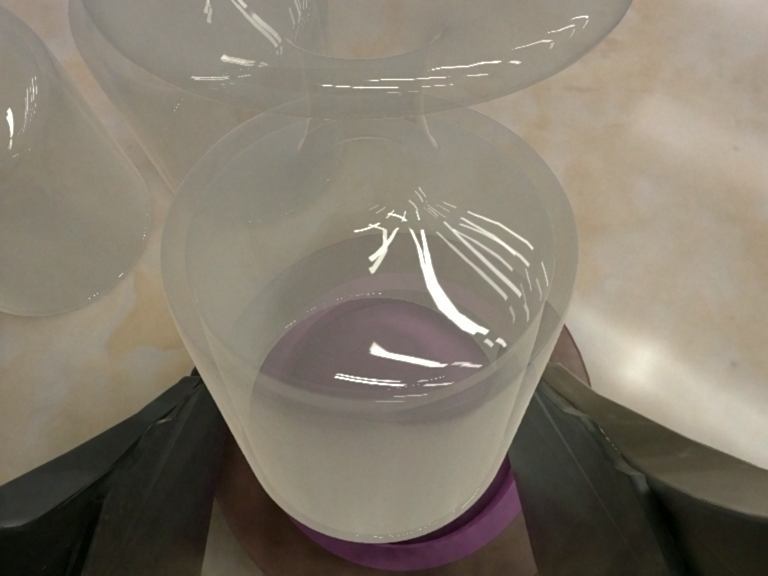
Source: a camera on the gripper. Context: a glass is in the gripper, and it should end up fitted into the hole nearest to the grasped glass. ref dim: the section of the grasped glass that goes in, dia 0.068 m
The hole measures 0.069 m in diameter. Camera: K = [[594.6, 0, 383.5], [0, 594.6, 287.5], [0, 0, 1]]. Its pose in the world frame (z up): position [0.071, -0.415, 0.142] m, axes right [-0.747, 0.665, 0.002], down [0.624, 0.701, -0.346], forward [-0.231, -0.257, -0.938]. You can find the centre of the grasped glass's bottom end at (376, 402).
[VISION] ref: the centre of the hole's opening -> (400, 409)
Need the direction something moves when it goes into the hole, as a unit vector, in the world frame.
[0.00, 0.00, -1.00]
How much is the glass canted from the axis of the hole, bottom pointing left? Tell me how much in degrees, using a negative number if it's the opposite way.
0
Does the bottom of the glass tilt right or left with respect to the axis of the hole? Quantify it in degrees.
0 degrees
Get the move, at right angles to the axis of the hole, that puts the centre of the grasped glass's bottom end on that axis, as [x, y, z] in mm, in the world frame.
[-4.7, 4.5, 0.0]
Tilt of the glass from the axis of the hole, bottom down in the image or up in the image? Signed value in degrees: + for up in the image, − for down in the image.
-16
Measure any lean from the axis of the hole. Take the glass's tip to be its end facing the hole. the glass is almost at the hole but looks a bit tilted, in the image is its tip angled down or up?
its tip is angled down.
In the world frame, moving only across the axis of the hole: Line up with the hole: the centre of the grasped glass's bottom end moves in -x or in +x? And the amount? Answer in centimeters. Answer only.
-x, 0.47 cm
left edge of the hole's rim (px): (273, 408)
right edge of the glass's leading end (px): (509, 401)
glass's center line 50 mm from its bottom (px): (372, 286)
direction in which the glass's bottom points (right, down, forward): [0.00, 0.59, 0.81]
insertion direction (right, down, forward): [0.00, 0.35, 0.94]
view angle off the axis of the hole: 9 degrees
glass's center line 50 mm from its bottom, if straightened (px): (373, 355)
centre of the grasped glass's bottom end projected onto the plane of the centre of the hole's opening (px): (376, 408)
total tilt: 16 degrees
